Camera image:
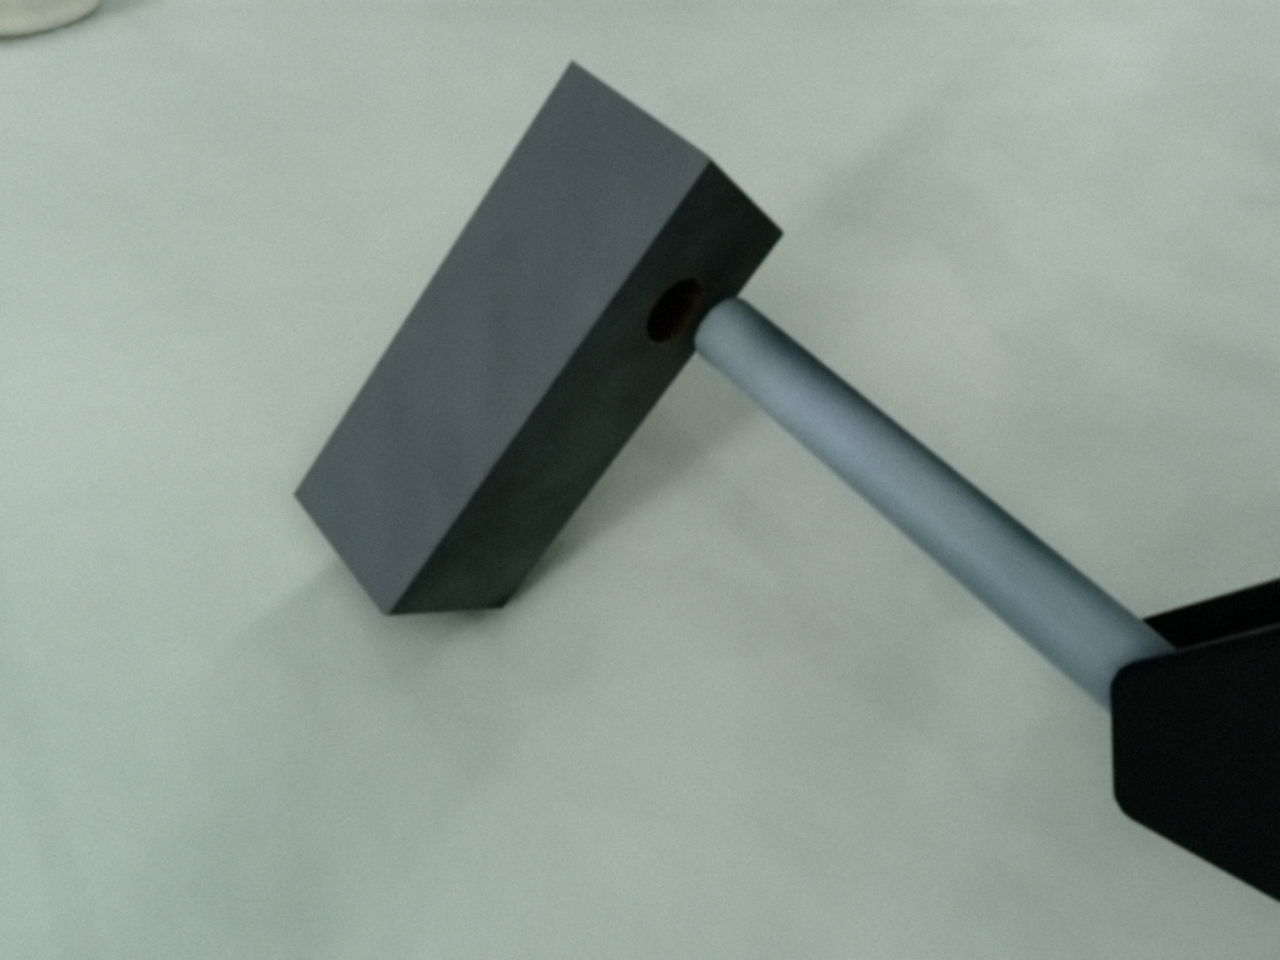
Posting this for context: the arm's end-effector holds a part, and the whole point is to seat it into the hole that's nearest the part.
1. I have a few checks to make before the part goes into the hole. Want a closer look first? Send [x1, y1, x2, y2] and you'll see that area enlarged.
[530, 210, 870, 550]
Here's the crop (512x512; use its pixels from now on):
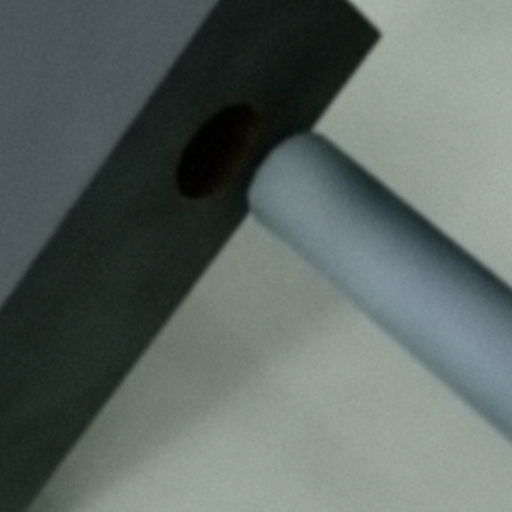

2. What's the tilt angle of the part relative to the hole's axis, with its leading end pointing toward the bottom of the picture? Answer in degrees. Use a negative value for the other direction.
-1

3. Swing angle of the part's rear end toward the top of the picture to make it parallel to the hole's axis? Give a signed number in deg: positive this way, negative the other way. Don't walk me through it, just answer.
1

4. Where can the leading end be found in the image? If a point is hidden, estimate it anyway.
(281, 170)

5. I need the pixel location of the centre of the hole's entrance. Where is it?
(218, 152)

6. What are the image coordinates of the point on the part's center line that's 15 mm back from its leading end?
(398, 269)

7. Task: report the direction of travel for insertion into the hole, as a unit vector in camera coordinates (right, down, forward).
[-0.65, -0.63, 0.42]

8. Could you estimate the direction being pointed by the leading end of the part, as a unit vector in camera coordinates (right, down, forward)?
[-0.63, -0.64, 0.43]

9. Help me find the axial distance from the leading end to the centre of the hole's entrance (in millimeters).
6.2 mm

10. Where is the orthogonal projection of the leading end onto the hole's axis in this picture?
(263, 190)

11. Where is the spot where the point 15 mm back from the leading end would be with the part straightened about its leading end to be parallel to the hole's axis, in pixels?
(400, 267)

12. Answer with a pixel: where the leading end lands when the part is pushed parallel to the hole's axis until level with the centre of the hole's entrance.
(236, 133)
